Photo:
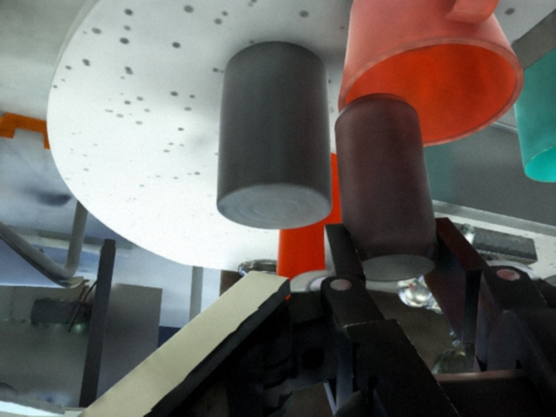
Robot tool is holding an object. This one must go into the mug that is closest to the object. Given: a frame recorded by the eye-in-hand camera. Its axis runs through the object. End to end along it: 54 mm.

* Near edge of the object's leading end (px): (370, 92)
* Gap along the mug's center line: 2.1 mm
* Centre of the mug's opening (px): (427, 101)
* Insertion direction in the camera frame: [0.00, -0.91, 0.42]
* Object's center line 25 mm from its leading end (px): (382, 180)
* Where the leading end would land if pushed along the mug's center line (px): (374, 110)
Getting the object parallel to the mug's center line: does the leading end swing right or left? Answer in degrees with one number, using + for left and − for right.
-1
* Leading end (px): (375, 115)
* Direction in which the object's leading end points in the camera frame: [-0.02, -0.90, 0.44]
